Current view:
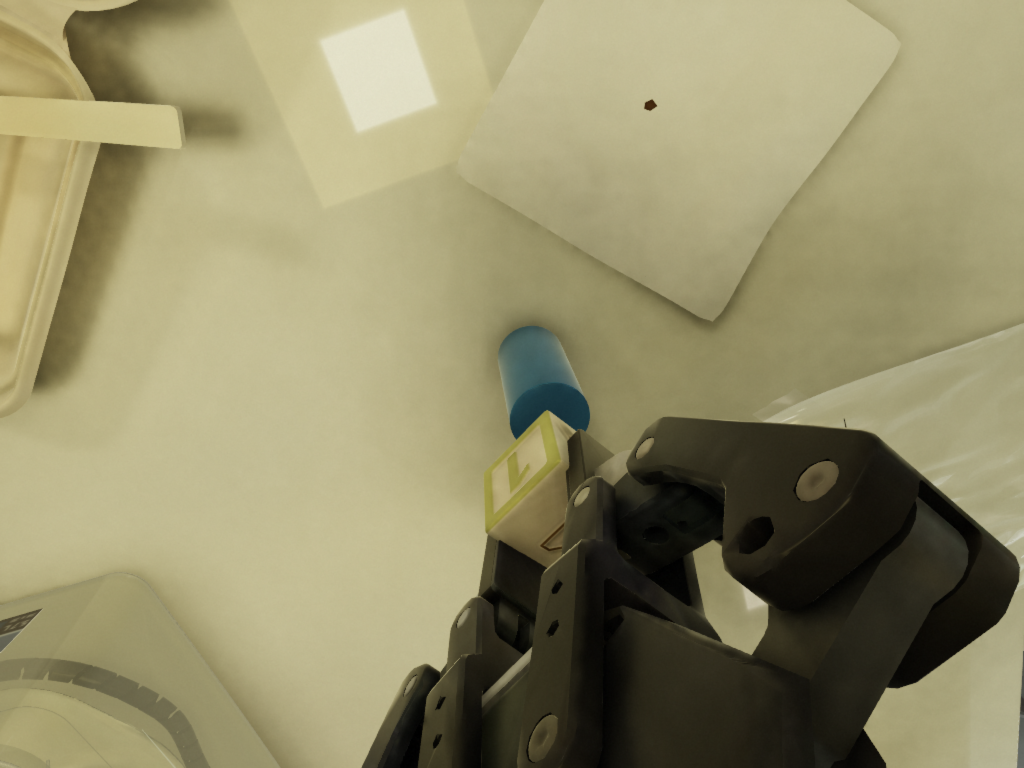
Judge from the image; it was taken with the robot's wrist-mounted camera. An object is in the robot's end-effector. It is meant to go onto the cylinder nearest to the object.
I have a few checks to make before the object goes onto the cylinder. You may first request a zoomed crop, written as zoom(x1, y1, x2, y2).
zoom(410, 330, 640, 560)
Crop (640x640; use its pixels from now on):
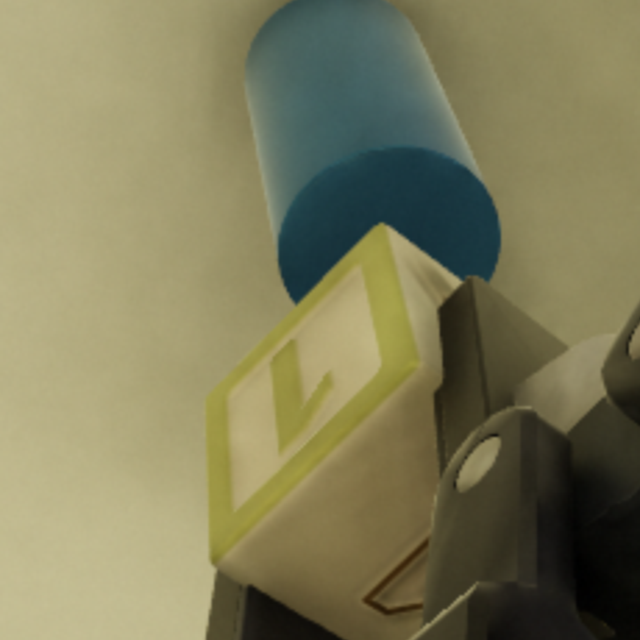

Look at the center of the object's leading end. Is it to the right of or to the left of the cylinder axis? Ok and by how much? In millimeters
4.4 mm left

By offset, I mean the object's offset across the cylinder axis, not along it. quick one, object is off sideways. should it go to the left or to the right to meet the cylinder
to the right

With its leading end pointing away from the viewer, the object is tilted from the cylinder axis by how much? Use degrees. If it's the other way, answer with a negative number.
1
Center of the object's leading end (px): (391, 382)
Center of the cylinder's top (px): (390, 249)
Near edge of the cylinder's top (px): (362, 151)
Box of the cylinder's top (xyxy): [277, 146, 503, 347]
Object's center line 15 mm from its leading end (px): (409, 460)
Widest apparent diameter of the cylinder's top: 226 px
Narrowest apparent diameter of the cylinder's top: 194 px
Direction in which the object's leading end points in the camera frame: [-0.07, -0.41, 0.91]
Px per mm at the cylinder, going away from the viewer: 6.9
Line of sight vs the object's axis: 33°
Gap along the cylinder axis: 30.7 mm
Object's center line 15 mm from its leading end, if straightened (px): (413, 461)
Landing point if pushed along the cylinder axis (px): (355, 252)
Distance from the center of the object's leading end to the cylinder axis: 4.5 mm
